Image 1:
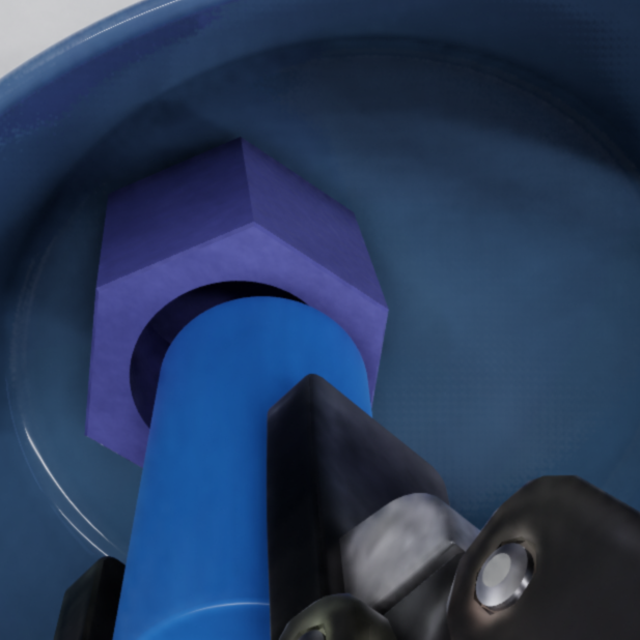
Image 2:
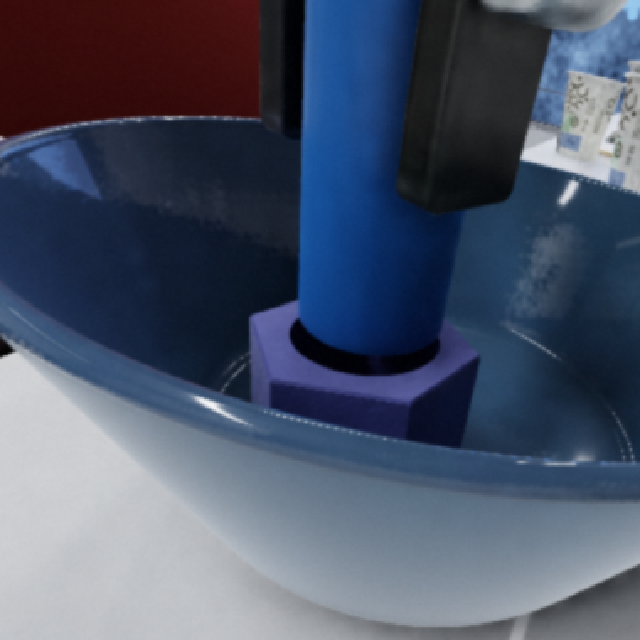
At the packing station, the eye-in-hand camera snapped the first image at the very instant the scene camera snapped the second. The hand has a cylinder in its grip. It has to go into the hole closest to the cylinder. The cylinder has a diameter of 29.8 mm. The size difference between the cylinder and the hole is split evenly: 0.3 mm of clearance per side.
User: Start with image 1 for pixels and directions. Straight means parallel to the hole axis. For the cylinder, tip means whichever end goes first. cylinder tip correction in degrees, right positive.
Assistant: -5
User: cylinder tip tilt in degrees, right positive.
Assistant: 5
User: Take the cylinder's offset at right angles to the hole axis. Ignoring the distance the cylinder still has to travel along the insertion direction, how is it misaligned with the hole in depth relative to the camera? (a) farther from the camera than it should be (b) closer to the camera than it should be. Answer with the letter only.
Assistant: a
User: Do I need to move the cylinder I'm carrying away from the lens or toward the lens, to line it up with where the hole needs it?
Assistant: I need to move it toward the lens.
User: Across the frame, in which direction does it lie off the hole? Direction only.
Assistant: right
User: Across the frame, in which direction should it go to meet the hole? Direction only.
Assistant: left
